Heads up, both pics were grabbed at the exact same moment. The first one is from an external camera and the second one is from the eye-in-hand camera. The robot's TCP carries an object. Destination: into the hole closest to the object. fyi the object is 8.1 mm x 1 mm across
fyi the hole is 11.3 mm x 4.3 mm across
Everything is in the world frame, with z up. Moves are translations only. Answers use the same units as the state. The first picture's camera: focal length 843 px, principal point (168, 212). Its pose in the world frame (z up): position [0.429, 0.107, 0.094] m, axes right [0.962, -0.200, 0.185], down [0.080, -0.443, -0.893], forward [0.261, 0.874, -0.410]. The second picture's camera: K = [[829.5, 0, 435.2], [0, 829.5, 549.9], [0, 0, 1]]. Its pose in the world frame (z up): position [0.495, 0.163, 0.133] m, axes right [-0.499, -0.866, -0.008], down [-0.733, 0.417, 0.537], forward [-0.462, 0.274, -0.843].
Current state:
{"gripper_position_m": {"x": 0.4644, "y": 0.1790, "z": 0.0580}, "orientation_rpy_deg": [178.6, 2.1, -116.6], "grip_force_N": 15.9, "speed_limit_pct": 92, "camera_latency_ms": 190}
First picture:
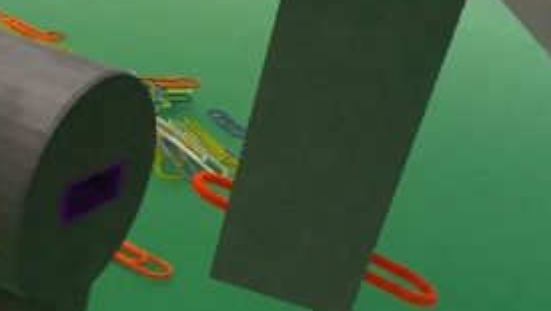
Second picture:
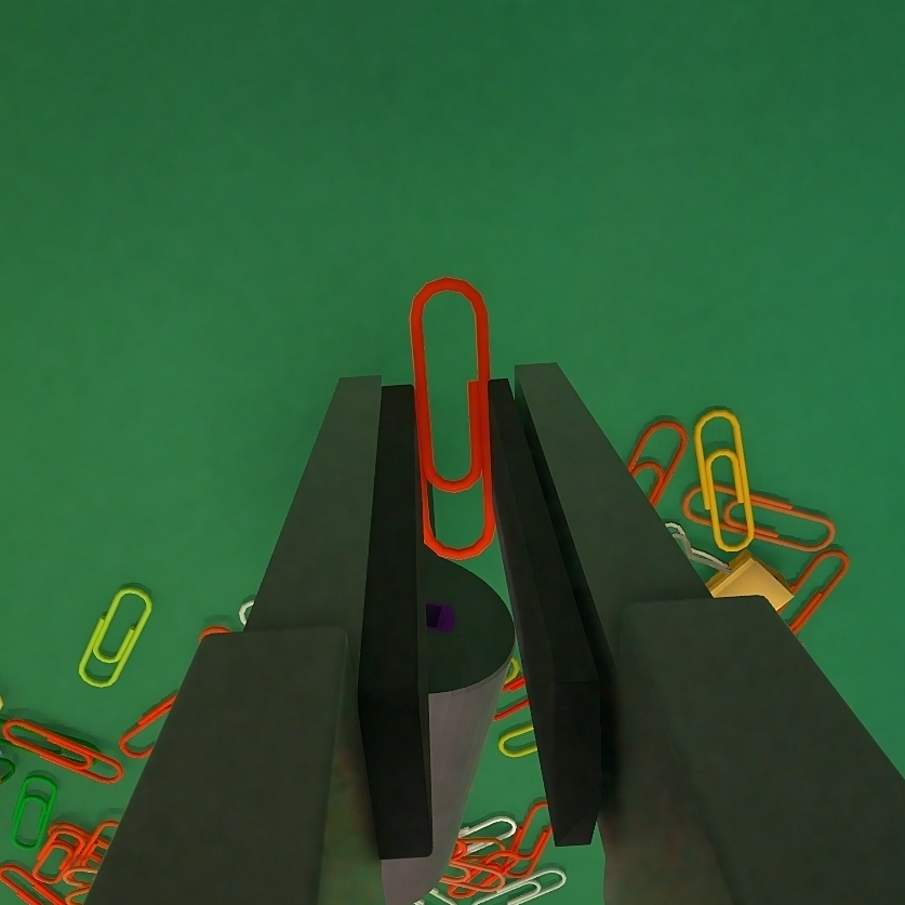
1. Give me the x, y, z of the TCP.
{"x": 0.4644, "y": 0.1790, "z": 0.0580}
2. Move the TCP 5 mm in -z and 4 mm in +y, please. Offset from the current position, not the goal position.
{"x": 0.0000, "y": 0.0040, "z": -0.0050}
